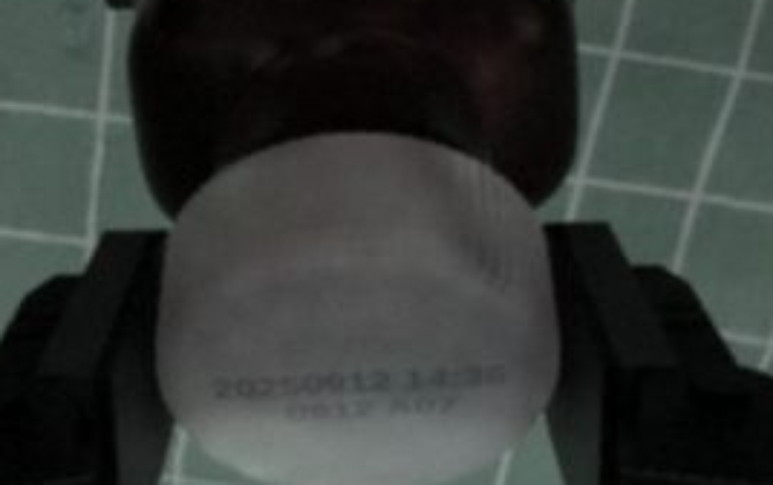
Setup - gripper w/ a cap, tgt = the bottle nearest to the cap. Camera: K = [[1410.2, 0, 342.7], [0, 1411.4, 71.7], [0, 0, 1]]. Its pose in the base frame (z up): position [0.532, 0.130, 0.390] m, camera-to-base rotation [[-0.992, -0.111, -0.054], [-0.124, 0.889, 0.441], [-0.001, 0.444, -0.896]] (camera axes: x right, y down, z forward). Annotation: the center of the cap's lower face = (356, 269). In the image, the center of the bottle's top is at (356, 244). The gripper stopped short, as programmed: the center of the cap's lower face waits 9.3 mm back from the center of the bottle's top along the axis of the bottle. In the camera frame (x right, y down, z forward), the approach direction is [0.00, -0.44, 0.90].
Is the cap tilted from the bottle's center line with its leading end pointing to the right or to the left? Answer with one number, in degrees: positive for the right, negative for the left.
0

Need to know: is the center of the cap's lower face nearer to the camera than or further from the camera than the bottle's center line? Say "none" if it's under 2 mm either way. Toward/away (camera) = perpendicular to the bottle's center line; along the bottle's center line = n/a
Nearer

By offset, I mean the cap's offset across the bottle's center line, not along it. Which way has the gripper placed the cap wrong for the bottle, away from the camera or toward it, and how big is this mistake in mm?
Toward the camera, 2.9 mm.

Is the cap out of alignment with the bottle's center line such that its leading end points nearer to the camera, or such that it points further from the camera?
Nearer

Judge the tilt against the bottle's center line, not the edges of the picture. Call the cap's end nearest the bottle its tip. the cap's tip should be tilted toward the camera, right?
no

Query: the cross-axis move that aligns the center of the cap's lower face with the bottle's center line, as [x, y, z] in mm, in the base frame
[-0.5, 2.8, 0.0]

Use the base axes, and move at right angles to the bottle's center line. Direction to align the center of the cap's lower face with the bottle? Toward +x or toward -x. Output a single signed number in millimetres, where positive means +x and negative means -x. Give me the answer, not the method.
-0.5

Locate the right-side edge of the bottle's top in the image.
(507, 242)

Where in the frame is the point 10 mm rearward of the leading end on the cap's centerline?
(357, 343)

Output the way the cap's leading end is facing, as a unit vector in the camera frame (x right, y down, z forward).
[-0.01, -0.65, 0.76]

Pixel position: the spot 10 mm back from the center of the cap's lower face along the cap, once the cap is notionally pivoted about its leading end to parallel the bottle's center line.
(356, 325)

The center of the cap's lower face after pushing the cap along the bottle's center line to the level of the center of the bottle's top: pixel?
(355, 223)
